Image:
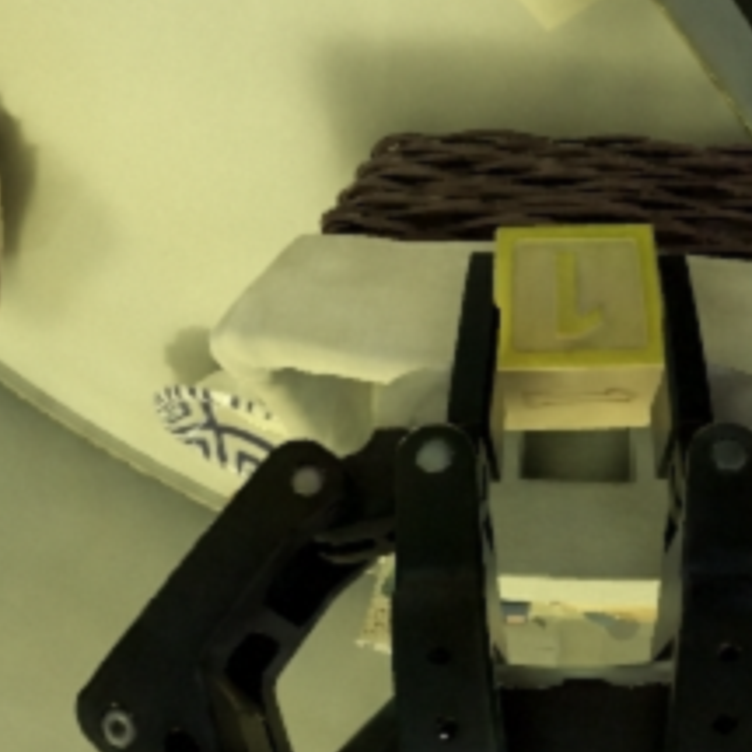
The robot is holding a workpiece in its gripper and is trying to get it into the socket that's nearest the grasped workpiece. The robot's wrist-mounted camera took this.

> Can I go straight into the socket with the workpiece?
Not yet. Swing the workpiece's tail end 5.3° further from the camera, pivoting on its leading end. Twist it 4.1° clockwise, as seen from its tail end. Move the workpiece 2 mm to the right and 5 mm further from the camera. Then push it straight in.
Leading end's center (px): (574, 364)
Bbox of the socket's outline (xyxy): [516, 375, 637, 483]
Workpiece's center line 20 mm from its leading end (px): (576, 319)
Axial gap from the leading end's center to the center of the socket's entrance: 44 mm
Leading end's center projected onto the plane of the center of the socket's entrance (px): (569, 445)
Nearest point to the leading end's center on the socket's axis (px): (585, 344)
